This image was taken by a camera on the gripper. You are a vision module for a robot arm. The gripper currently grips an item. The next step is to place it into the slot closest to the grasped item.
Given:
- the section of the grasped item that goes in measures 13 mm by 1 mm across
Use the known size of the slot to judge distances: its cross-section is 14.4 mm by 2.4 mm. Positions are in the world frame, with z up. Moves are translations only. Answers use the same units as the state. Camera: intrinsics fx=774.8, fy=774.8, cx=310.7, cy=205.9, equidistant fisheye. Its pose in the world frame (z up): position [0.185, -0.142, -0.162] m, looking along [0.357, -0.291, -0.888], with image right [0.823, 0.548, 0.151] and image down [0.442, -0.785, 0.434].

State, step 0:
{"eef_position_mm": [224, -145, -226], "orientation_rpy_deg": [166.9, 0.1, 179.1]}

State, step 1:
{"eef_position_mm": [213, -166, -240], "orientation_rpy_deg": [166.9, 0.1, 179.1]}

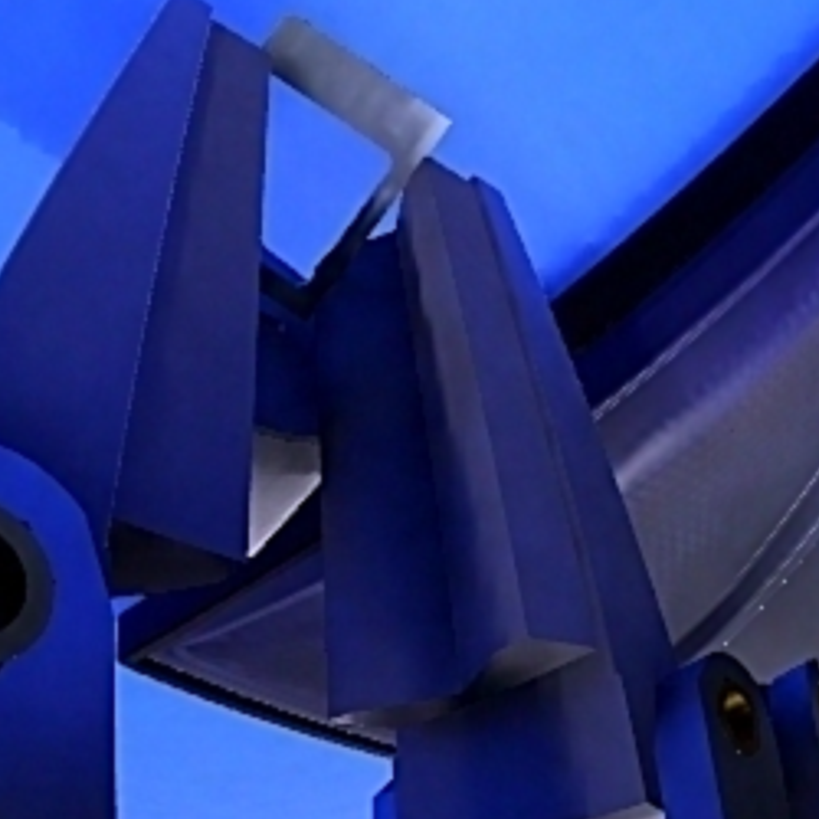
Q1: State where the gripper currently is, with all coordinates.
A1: [213, -166, -240]

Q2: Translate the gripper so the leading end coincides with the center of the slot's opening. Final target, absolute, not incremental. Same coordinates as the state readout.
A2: [210, -168, -238]
